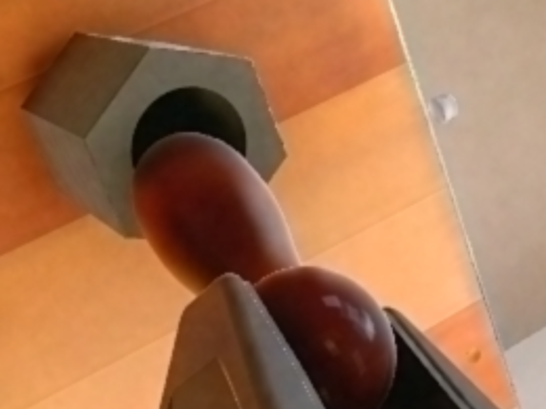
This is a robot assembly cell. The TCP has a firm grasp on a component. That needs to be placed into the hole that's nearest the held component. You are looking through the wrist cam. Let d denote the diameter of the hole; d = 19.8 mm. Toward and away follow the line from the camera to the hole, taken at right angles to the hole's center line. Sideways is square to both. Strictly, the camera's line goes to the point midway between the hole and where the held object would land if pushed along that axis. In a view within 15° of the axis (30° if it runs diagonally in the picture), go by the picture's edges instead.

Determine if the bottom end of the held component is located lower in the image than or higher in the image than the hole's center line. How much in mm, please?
6 mm lower
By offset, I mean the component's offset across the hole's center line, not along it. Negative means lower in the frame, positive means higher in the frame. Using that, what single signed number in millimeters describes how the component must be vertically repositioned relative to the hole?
+6 mm
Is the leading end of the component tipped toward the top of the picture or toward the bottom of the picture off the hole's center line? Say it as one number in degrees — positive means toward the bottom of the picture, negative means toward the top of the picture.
-9
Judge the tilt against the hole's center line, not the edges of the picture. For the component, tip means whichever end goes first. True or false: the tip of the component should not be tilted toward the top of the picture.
True
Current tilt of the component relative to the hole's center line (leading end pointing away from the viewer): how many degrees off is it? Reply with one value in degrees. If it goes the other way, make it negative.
4
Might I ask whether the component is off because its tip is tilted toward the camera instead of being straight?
No
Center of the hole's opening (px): [190, 147]
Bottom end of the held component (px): [184, 182]
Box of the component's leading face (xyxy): [129, 130, 237, 234]
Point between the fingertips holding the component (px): [286, 305]
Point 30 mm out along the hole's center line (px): [266, 178]
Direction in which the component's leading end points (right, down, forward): [-0.28, -0.24, 0.93]
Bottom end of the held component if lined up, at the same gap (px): [198, 151]
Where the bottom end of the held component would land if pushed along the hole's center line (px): [175, 178]
